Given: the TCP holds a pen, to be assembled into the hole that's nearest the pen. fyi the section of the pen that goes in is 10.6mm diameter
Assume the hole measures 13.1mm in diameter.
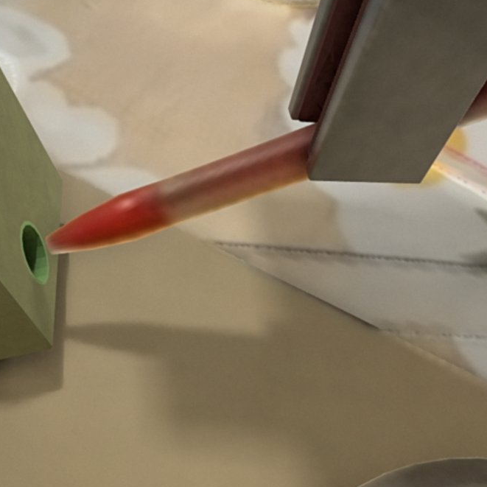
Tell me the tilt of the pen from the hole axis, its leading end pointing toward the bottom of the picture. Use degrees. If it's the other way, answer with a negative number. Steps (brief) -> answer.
Leading end at (49, 245)
50 mm back along its center line: (261, 169)
If it were straight, that would be at (266, 191)
The difference has a component of 22.2 px toward the top of the picture
At about 4.93 px/mm, that's 22.2 / 4.93 = 4.5 mm
Its back end leans asin(4.5 / 50) = 5° that way, so its leading end points toward the bottom of the picture
Answer: 5
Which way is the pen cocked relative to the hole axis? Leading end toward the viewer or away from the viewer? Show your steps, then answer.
If it were straight, the pen would be seen about 70° from end-on
It's seen about 68° from end-on
Its back end leans 70 - 68 = 2° toward the viewer, so its leading end points away from the viewer
Answer: Away
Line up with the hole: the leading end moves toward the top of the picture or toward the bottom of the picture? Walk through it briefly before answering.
Leading end at (49, 245), hole at (35, 252)
Gap along the axis ≈ 4.3 mm
Pushed straight in, it lands at (33, 249)
Its miss has a component of 3.6 px toward the top of the picture
Scale that way ≈ 4.39 px/mm
Offset = 3.6 / 4.39 = 0.8 mm
Answer: Down
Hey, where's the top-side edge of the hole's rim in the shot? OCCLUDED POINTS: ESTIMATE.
(27, 224)
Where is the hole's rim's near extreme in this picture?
(24, 255)
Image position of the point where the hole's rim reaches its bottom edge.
(42, 280)
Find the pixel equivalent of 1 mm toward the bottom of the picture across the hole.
4.4
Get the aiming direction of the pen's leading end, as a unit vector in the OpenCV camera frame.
[-0.92, 0.25, 0.31]
